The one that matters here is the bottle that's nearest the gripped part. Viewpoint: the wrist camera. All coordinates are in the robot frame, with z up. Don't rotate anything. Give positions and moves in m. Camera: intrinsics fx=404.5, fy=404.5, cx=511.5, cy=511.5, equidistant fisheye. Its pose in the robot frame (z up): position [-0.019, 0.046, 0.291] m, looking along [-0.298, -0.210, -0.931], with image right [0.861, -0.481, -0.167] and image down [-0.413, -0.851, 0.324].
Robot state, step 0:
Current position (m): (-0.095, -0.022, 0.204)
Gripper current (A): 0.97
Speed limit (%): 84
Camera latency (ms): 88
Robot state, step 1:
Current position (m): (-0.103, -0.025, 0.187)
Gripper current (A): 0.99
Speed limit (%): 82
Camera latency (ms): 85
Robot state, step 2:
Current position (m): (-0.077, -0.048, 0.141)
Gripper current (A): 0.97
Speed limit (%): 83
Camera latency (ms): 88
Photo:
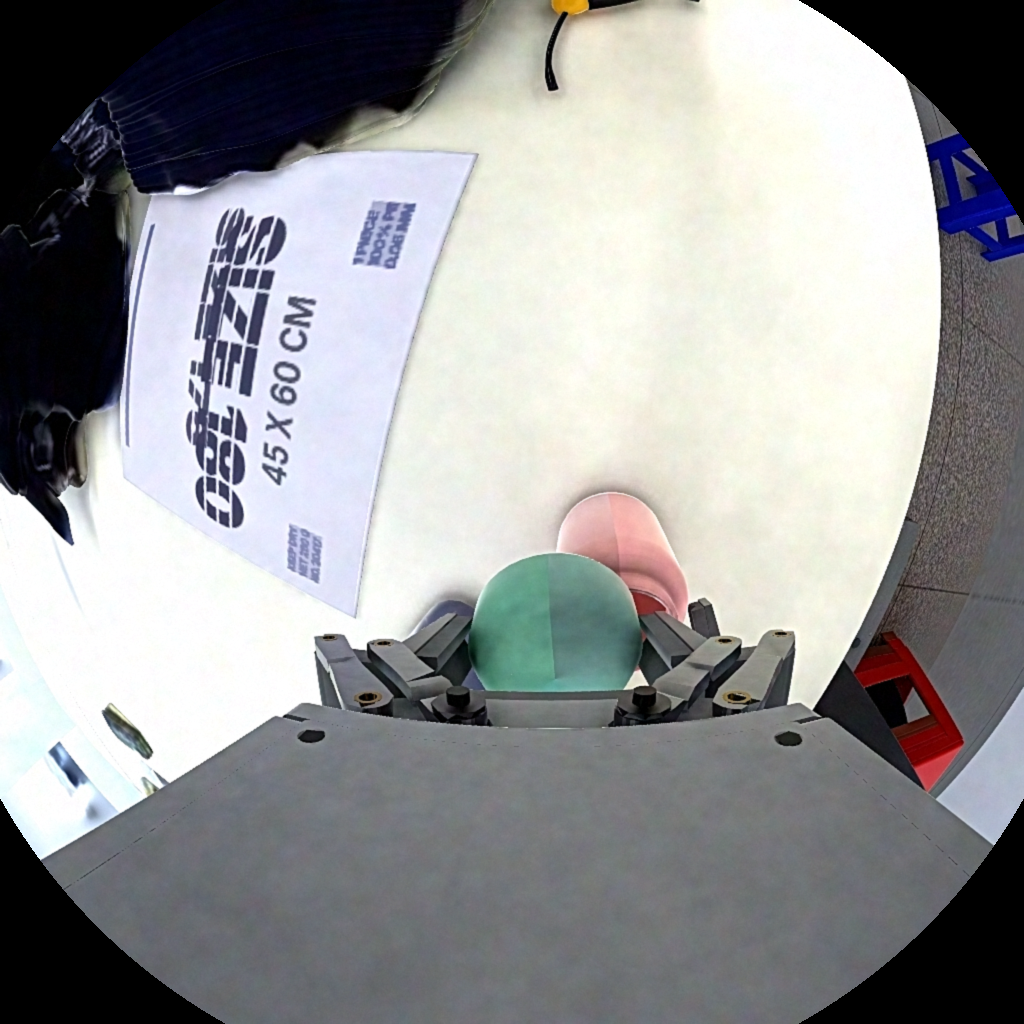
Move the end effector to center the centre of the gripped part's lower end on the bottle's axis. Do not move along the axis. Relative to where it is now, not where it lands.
(0.024, -0.026, 0.000)
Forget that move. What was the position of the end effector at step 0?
(-0.095, -0.022, 0.204)
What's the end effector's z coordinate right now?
0.141 m
